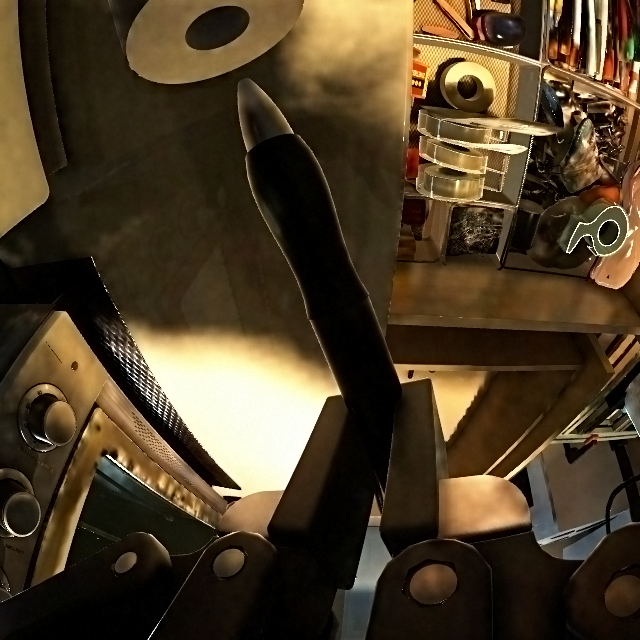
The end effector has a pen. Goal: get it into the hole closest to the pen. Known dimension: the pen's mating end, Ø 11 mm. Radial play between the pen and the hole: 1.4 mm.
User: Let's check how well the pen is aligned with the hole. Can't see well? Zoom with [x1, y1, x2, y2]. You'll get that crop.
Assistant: [90, 0, 410, 320]
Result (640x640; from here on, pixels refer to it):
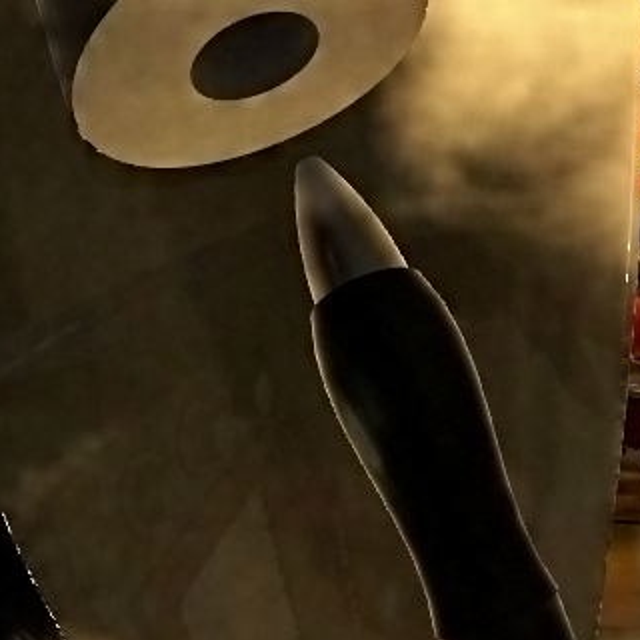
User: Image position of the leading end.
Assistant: [307, 162]
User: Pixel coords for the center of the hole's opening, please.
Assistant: [255, 57]
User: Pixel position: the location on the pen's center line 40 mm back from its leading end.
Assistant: [460, 529]
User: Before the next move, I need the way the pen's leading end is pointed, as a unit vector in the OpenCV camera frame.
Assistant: [-0.37, -0.91, -0.20]
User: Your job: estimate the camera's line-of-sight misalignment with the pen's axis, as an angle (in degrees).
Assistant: 57°
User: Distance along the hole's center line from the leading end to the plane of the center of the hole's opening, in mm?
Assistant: 14.4 mm
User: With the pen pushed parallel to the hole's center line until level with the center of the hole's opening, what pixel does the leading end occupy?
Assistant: [260, 68]
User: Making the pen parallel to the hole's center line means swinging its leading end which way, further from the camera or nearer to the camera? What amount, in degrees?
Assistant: nearer, 3°
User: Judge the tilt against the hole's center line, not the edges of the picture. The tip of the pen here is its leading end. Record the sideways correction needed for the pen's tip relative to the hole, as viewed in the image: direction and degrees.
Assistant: Left, 2°
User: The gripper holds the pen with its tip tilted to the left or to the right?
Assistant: The tip is tilted to the right.
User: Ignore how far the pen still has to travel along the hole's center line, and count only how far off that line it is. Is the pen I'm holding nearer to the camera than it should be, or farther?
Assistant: It's farther than it should be.
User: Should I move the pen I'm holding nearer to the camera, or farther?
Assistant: I should move it nearer.
